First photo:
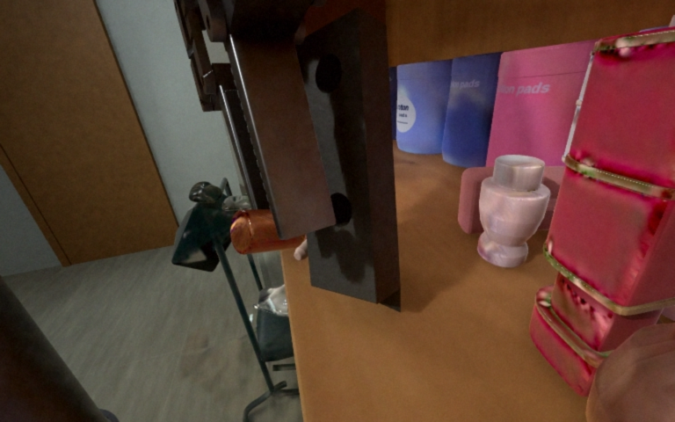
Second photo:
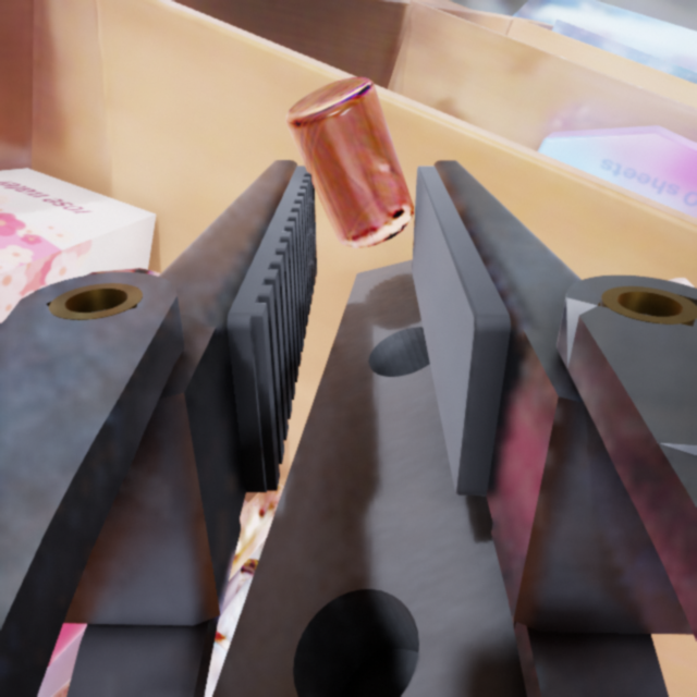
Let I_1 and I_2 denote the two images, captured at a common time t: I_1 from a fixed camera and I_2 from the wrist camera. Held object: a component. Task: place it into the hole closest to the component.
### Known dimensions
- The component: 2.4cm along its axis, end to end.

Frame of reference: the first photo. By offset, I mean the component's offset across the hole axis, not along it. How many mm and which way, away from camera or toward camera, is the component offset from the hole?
3 mm away from the camera.
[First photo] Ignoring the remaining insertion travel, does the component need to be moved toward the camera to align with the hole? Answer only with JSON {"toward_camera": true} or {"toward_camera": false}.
{"toward_camera": true}
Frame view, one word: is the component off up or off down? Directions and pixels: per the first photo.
down
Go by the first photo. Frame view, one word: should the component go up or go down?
up
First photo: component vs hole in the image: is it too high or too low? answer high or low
low
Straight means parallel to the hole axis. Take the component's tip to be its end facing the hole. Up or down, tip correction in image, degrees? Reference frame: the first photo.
Up 8°
